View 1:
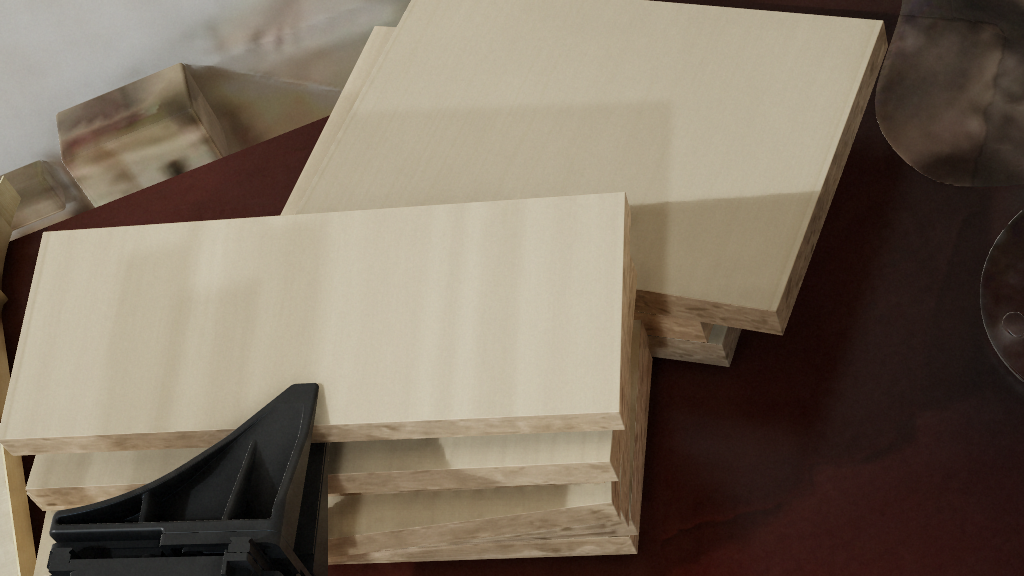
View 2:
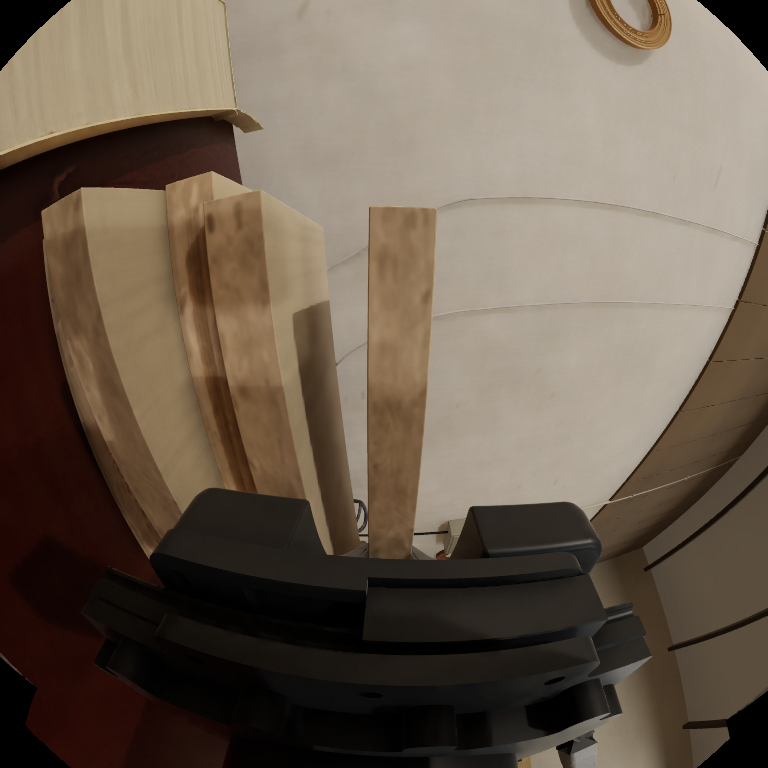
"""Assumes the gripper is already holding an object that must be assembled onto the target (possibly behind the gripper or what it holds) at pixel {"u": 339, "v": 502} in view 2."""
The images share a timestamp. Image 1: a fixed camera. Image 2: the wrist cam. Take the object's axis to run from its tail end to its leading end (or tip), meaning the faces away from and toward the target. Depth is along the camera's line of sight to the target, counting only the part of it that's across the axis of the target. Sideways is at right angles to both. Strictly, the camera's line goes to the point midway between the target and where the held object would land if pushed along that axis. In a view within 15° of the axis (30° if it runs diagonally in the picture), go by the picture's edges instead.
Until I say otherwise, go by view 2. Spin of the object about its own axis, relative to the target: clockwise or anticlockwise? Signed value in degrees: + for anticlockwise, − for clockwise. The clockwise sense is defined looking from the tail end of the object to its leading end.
+2
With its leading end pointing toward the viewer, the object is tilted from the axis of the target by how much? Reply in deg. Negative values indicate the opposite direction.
-1
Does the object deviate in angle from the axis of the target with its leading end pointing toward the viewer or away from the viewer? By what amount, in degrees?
Away, 1 deg
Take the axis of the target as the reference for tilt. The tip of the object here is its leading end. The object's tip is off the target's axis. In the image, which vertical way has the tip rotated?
Up
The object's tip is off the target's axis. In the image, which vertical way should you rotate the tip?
Down
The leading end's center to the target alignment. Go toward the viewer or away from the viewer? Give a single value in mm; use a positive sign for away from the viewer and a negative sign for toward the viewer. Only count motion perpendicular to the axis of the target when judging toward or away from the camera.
-9
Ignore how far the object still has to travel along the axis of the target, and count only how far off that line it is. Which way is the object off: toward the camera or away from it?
Away from the camera, 9 mm.
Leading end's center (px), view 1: (321, 334)
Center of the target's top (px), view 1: (324, 371)
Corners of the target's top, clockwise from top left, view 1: (83, 296), (630, 251), (610, 462), (23, 490)
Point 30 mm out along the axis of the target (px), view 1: (300, 334)
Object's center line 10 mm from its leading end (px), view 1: (315, 322)
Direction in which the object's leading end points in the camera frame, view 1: [0.20, 0.51, 0.83]
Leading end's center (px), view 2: (378, 499)
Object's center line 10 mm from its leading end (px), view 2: (396, 500)
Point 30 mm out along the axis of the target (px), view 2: (396, 499)
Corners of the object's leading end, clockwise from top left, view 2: (368, 205), (389, 229), (381, 568), (371, 677)
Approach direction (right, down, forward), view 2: [-1.00, 0.07, -0.01]
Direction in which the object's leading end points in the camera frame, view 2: [-1.00, -0.04, 0.05]
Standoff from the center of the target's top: 20 mm
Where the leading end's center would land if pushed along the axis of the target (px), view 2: (342, 501)
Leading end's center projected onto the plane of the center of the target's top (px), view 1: (337, 358)
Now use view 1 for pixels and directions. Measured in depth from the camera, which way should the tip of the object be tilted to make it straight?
Toward the camera
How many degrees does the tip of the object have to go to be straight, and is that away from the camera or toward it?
7°, toward the camera
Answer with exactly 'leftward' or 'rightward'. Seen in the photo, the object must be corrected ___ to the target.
leftward
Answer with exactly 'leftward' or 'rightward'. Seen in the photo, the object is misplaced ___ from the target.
rightward
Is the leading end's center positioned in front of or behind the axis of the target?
Behind
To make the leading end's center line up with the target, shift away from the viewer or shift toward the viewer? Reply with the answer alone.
Toward
